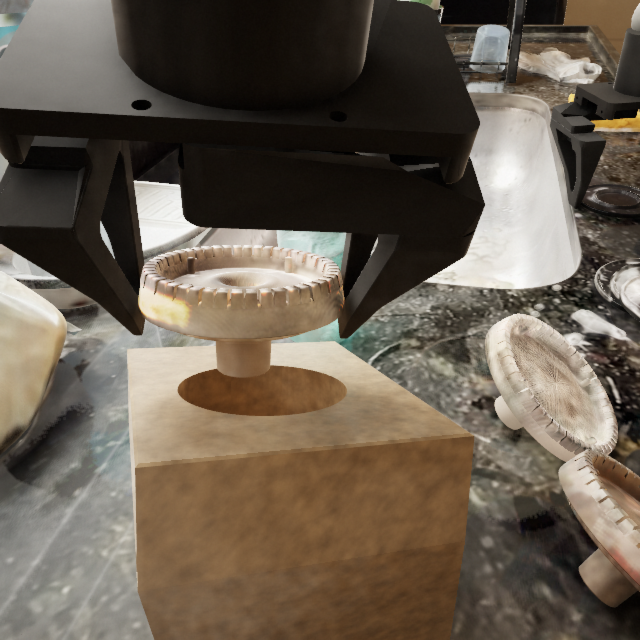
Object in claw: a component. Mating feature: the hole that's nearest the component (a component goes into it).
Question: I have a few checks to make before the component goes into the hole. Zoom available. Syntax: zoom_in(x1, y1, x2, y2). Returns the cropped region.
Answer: zoom_in(30, 160, 410, 540)
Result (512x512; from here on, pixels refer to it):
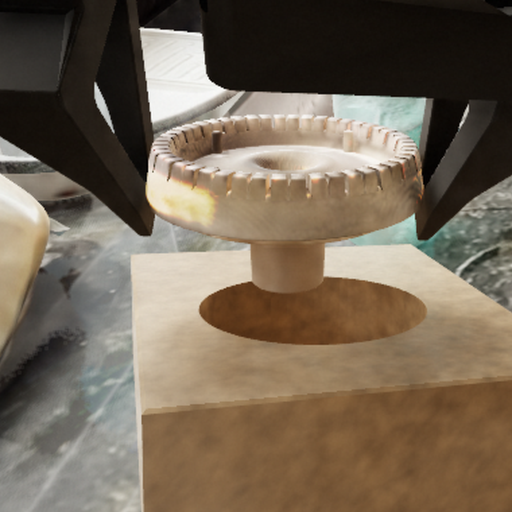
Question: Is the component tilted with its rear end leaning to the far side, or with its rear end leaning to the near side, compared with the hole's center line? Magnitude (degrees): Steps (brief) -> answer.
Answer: If it were straight, the component would be seen about 75° from end-on
It's seen about 67° from end-on
Its rear end leans 75 - 67 = 8° to the near side, so its leading end points to the far side
=> Near side, 8 deg
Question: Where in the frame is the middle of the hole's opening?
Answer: (314, 306)
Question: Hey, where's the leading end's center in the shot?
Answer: (288, 279)
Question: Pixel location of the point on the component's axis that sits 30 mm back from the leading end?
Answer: (287, 171)
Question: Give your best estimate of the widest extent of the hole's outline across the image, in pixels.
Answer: 228 px
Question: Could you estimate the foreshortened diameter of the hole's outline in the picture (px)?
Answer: 69 px
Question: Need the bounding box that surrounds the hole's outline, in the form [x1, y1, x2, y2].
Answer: [198, 276, 427, 344]
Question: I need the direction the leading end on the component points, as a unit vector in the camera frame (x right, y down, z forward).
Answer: [-0.04, 0.95, 0.32]
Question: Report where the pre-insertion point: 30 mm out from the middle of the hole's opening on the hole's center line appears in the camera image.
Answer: (316, 196)
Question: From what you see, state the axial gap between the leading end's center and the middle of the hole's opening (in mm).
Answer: 7.2 mm
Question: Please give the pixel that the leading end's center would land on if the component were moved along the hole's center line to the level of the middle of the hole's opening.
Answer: (287, 305)
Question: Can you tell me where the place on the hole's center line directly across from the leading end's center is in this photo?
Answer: (314, 280)
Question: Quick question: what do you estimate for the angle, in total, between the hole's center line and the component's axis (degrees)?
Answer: 8 deg
